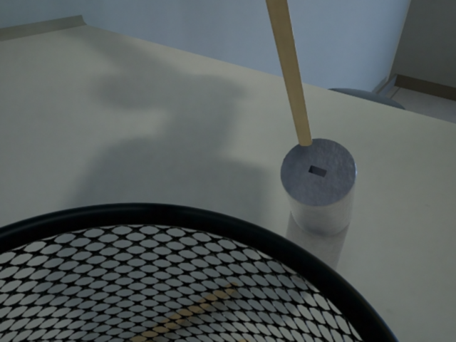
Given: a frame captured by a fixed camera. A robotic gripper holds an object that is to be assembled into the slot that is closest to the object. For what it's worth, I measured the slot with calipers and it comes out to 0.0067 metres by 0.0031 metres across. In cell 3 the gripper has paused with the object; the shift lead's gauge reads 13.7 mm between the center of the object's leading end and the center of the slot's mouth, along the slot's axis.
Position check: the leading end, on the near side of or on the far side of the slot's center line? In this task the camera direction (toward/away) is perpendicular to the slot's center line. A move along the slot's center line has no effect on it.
Far side
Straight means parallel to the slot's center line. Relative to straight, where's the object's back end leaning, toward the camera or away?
It's leaning away from the camera.
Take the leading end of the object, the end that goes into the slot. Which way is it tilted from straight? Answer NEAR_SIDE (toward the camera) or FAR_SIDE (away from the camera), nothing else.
NEAR_SIDE
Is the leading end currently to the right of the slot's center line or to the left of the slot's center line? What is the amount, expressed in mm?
3 mm left
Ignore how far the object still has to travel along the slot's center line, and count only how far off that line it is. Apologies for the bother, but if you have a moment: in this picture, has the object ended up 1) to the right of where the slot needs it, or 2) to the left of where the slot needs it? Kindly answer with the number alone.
2
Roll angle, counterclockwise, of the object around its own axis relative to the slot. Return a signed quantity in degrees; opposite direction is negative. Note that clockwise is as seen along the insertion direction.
25.4
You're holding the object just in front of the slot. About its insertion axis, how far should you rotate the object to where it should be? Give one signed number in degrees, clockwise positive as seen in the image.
+25.4°
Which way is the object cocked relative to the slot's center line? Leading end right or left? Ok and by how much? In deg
1.2° right
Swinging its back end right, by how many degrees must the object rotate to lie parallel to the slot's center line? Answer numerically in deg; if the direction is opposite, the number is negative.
1.2
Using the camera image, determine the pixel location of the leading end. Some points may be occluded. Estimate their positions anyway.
(306, 144)
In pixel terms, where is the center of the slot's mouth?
(317, 171)
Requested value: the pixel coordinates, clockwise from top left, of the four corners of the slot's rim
(311, 165), (327, 170), (324, 177), (308, 171)
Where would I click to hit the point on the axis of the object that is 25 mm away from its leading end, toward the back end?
(298, 107)
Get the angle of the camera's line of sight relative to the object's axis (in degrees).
28.8
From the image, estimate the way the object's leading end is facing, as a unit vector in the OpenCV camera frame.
[0.25, 0.42, 0.87]
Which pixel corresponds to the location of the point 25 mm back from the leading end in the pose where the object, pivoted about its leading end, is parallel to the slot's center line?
(300, 109)
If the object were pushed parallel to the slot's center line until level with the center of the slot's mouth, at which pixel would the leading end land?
(308, 159)
